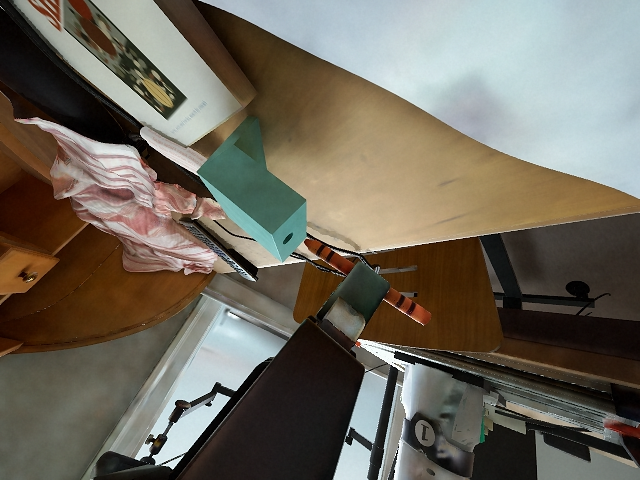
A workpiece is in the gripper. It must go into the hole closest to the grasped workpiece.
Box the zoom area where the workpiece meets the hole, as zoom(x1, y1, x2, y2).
zoom(250, 200, 350, 300)
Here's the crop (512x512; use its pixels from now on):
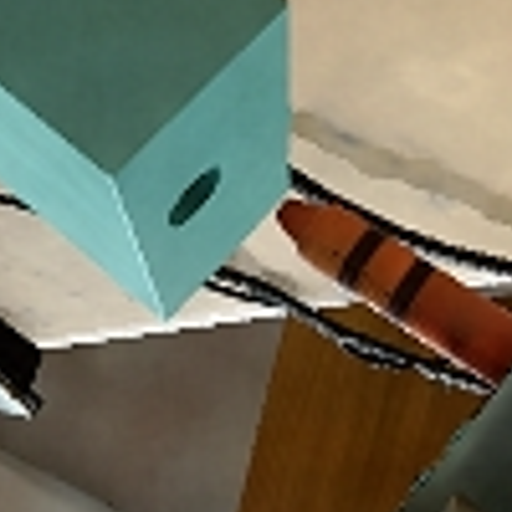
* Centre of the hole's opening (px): (195, 197)
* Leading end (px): (280, 207)
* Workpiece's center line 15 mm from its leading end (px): (388, 276)
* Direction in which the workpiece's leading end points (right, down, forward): [-0.83, -0.53, 0.16]
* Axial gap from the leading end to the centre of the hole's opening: 9 mm
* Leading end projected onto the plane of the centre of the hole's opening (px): (224, 161)
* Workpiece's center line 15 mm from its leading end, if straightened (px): (380, 287)
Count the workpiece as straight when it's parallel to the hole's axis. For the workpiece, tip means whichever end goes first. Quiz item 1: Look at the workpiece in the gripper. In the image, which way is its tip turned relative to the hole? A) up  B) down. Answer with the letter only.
B
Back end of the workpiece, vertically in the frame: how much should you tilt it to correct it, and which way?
6°, down
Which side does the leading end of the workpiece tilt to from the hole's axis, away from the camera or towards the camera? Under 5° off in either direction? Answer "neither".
neither
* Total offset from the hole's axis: 5 mm
